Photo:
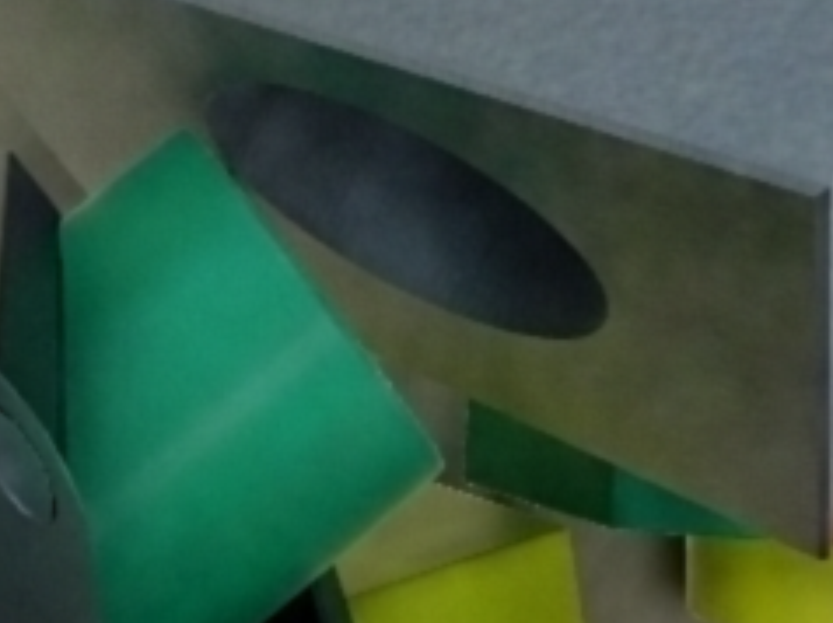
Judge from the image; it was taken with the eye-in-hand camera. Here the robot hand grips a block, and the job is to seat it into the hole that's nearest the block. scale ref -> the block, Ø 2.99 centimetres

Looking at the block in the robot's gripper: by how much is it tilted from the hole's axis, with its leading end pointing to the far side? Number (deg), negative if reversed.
-13
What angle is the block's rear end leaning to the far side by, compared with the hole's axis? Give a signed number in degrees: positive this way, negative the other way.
+13
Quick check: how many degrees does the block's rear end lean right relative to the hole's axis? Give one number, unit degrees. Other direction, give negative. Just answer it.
-22
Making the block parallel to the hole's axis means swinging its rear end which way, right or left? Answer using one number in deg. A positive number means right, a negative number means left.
+22
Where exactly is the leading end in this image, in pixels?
(310,287)
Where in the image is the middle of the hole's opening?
(392,215)
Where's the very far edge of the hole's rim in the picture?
(361,268)
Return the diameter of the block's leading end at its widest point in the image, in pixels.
430 px
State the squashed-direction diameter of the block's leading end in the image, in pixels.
12 px
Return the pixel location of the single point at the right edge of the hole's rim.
(597,331)
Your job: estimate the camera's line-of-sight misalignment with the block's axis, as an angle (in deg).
89°
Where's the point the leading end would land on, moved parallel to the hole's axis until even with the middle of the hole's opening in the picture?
(353,206)
